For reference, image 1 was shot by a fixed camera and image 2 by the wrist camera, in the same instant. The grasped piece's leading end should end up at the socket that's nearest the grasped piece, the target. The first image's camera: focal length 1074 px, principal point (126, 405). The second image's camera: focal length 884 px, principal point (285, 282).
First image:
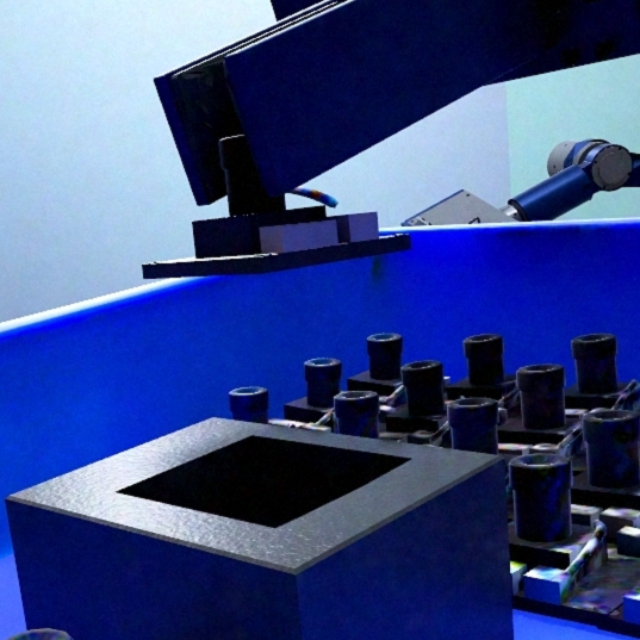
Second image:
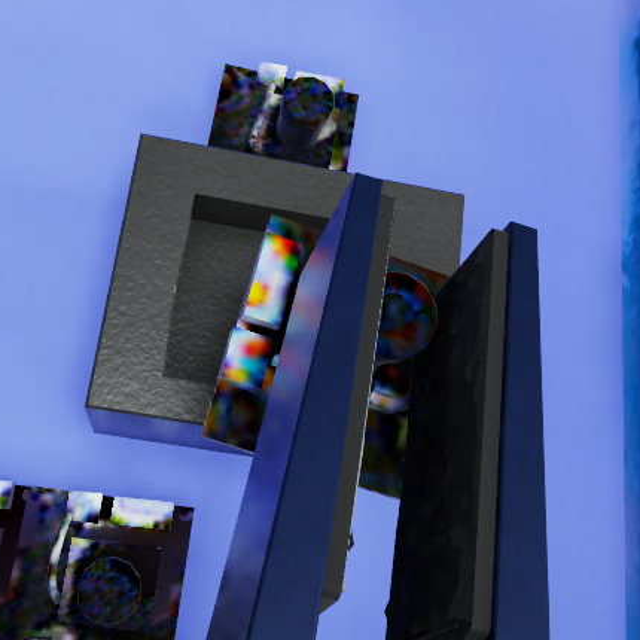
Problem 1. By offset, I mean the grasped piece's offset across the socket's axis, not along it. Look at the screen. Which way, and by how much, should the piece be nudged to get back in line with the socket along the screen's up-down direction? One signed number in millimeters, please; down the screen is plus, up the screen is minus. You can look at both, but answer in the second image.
-21.0 mm
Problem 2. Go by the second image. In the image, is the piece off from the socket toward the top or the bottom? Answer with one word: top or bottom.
bottom
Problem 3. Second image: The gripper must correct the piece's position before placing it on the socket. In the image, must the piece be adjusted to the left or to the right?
To the left
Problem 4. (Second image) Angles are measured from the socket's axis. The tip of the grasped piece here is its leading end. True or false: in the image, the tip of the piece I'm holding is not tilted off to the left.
False
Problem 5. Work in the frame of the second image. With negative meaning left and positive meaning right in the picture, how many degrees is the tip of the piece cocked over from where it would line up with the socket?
-2.2°
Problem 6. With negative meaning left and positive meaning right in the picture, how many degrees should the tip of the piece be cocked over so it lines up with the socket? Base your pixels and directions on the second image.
2.2°
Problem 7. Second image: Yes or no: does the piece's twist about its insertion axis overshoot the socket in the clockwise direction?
Yes
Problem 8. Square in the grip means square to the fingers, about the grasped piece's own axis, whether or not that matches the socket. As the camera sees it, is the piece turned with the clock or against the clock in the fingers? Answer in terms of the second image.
with
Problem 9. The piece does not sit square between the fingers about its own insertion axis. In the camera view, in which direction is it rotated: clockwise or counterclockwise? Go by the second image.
Clockwise
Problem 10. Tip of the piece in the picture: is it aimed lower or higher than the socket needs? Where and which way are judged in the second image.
higher
